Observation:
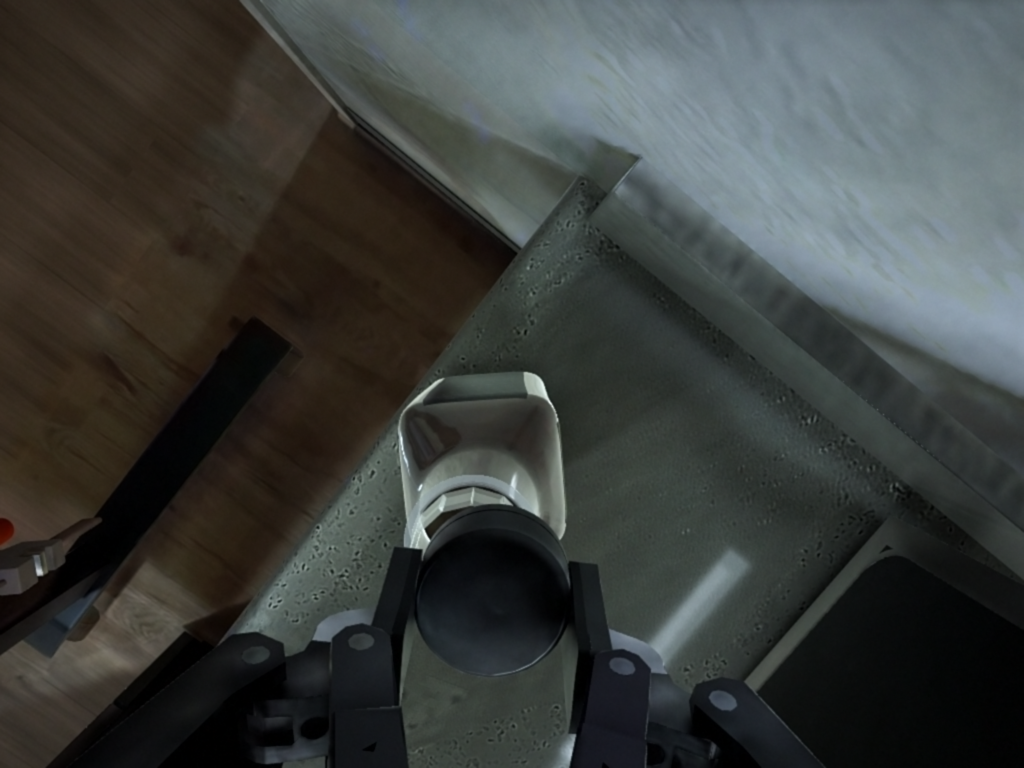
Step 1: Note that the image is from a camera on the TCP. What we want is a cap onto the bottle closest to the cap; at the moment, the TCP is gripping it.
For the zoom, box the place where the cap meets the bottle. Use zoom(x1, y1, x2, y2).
zoom(360, 400, 700, 740)
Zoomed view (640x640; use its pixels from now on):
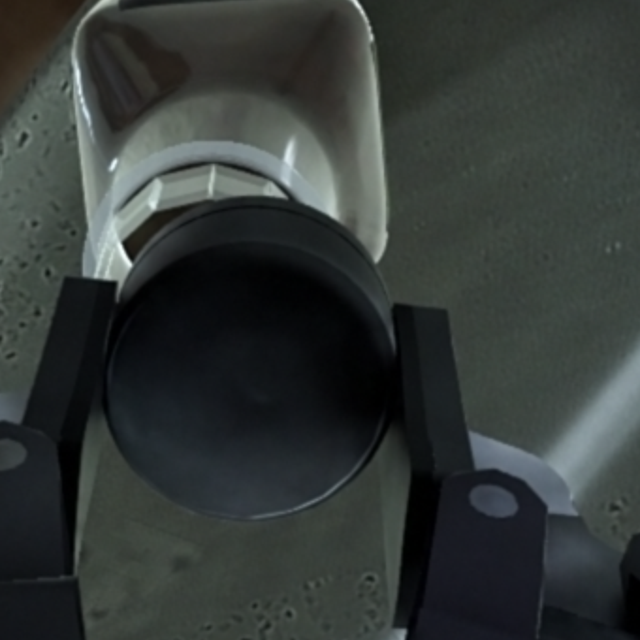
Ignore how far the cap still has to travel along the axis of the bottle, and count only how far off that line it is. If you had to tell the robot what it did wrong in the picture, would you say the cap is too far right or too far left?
I'd say it's too far right.
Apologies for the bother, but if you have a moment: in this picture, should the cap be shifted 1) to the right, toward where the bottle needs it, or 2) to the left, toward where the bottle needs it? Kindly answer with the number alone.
2
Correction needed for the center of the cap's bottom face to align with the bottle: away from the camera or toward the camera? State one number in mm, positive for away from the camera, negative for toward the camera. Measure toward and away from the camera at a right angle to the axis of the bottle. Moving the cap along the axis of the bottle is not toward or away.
-1.2
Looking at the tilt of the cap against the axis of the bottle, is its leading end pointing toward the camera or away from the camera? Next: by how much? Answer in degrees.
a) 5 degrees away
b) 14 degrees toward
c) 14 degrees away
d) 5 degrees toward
d
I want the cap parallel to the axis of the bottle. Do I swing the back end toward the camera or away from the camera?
toward
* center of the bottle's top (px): [206, 306]
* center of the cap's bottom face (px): [253, 327]
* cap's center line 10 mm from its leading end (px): [251, 361]
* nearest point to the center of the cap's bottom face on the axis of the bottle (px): [205, 314]
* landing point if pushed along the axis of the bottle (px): [253, 318]
